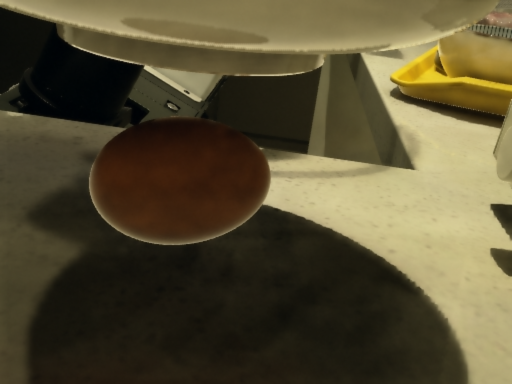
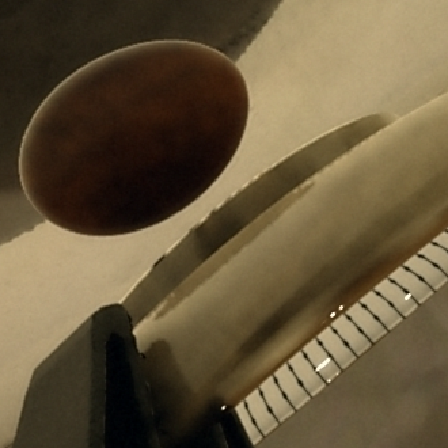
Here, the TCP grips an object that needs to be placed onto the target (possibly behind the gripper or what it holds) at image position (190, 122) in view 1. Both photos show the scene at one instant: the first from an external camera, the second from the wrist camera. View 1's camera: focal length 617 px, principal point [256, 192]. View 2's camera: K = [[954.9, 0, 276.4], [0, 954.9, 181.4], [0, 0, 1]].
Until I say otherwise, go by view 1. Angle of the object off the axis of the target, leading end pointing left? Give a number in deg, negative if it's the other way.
0
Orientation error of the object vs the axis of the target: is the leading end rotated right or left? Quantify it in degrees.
0 deg
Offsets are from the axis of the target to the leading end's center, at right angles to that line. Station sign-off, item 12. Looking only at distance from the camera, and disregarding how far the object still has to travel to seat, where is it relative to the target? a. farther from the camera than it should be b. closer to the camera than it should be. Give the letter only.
a
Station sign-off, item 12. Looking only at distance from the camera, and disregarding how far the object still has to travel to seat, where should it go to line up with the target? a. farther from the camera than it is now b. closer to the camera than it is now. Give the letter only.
b
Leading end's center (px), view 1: [194, 46]
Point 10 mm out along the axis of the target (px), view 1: [193, 92]
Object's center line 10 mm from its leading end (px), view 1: [197, 15]
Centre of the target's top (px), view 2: [190, 193]
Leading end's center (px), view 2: [247, 243]
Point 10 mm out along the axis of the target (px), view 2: [216, 224]
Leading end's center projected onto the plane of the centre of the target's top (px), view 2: [185, 170]
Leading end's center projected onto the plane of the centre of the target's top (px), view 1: [189, 109]
